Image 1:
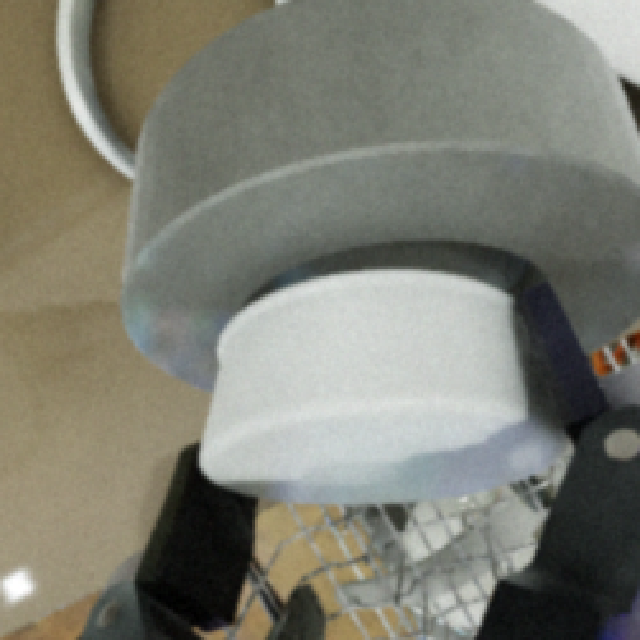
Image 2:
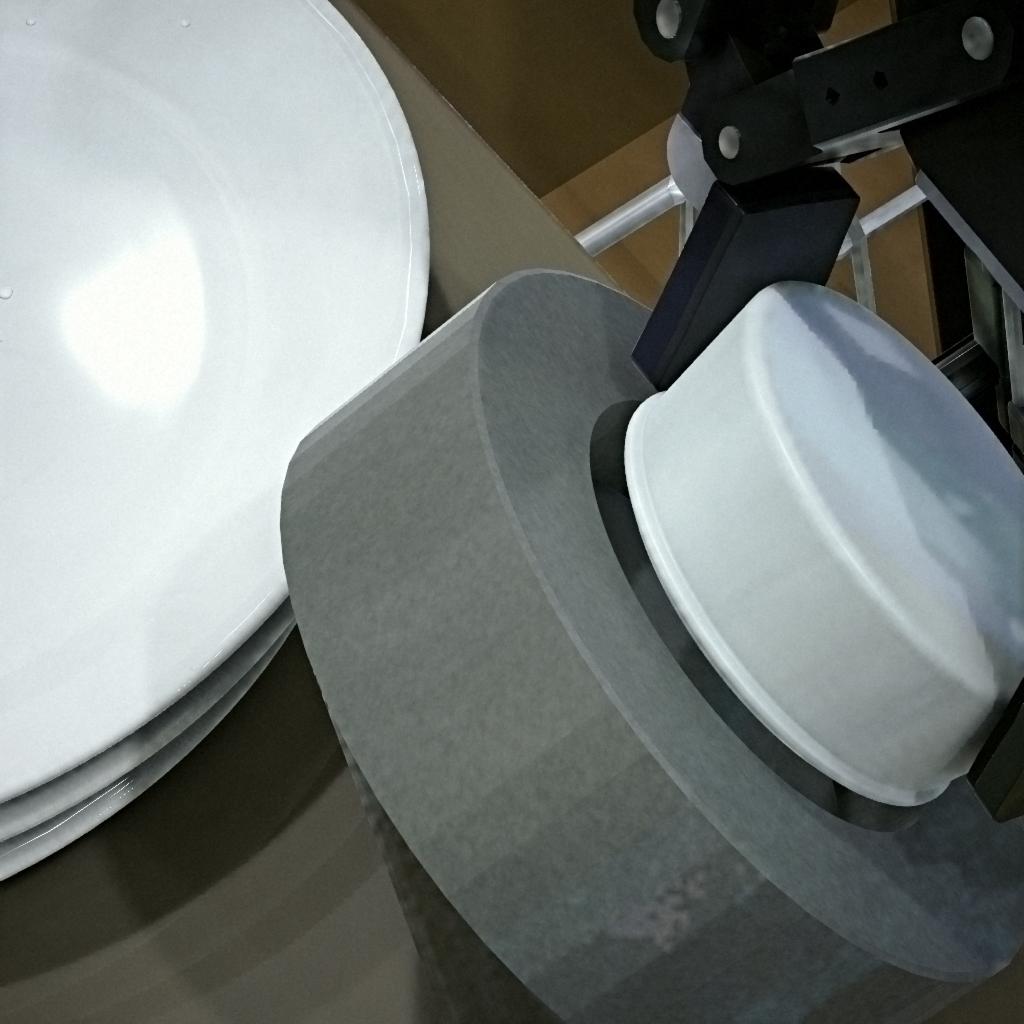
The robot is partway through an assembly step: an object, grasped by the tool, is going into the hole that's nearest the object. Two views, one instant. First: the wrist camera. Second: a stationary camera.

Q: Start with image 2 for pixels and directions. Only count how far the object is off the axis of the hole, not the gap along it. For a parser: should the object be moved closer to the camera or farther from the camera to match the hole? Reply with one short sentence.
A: It should be moved farther from the camera.

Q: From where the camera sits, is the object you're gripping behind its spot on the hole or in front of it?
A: In front

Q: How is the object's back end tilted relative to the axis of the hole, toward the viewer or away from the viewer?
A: Toward

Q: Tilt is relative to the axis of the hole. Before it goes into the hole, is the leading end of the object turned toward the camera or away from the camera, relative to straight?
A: away
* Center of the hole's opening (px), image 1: x=393, y=330
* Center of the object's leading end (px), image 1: x=373, y=345
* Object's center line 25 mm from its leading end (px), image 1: x=381, y=454
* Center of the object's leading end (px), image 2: x=779, y=605
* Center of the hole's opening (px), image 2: x=763, y=612
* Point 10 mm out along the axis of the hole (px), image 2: x=817, y=573
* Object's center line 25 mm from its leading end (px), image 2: x=915, y=507
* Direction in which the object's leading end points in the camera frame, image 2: [-0.72, 0.55, 0.43]
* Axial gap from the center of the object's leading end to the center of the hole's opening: 5.0 mm
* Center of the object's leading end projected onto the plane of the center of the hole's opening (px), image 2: x=753, y=625
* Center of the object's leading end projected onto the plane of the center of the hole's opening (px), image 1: x=371, y=325

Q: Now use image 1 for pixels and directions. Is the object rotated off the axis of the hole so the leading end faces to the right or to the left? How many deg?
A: Right, 1 deg
